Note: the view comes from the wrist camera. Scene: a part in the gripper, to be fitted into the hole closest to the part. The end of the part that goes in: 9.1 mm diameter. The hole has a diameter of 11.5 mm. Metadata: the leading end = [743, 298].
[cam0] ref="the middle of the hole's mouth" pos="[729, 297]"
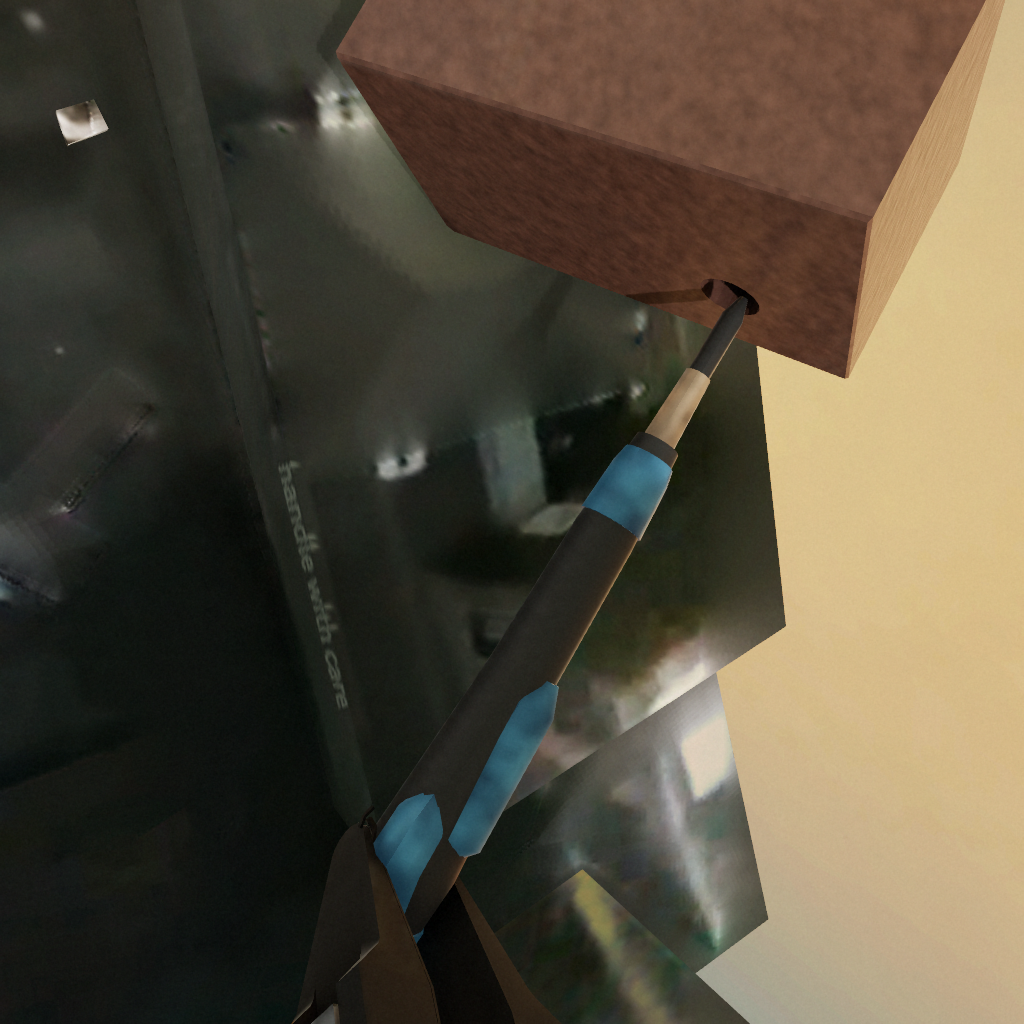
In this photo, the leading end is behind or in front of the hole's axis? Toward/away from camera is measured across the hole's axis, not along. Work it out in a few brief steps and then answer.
Leading end at [743, 298], hole at [729, 297]
Gap along the axis ≈ 1.7 mm
Pushed straight in, it lands at [748, 290]
Its miss has a component of 14.1 px toward the viewer
Scale that way ≈ 2.29 px/mm
Offset = 14.1 / 2.29 = 6.2 mm
=> In front
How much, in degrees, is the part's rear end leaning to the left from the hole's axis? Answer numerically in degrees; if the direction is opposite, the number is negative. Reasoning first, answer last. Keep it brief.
Leading end at [743, 298]
50 mm back along its center line: [598, 543]
If it were straight, that would be at [610, 550]
The difference has a component of 14.1 px to the left
At about 5.93 px/mm, that's 14.1 / 5.93 = 2.4 mm
Its rear end leans asin(2.4 / 50) = 3° that way, so its leading end points to the right
=> 3
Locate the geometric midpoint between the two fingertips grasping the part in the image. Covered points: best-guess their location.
[387, 842]
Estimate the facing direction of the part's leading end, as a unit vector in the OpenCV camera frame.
[0.52, -0.85, 0.09]
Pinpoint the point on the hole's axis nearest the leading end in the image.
[725, 305]
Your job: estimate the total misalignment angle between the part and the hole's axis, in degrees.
3
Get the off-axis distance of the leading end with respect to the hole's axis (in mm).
6.6
